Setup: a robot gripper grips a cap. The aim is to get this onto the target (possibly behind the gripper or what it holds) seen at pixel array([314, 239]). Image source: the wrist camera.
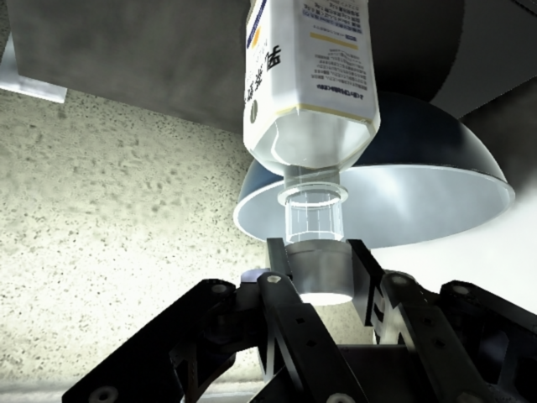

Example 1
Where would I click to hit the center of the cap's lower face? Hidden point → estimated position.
[315, 250]
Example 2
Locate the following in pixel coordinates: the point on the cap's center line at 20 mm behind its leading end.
[318, 295]
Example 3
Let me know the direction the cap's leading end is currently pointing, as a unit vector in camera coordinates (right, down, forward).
[0.00, -0.90, 0.43]
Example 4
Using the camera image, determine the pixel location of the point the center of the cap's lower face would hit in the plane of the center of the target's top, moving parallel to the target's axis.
[314, 237]
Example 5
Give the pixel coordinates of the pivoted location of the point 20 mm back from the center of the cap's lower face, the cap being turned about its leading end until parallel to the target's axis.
[317, 296]
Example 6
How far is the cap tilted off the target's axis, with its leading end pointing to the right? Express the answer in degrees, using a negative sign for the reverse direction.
-1
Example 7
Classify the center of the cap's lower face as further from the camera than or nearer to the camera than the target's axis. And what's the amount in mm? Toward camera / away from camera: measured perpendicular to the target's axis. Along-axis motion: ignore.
Nearer, 2 mm
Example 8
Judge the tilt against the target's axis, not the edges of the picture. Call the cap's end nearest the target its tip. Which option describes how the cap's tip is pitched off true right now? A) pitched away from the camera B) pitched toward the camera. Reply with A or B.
A
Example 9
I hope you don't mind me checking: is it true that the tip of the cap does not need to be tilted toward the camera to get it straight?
No
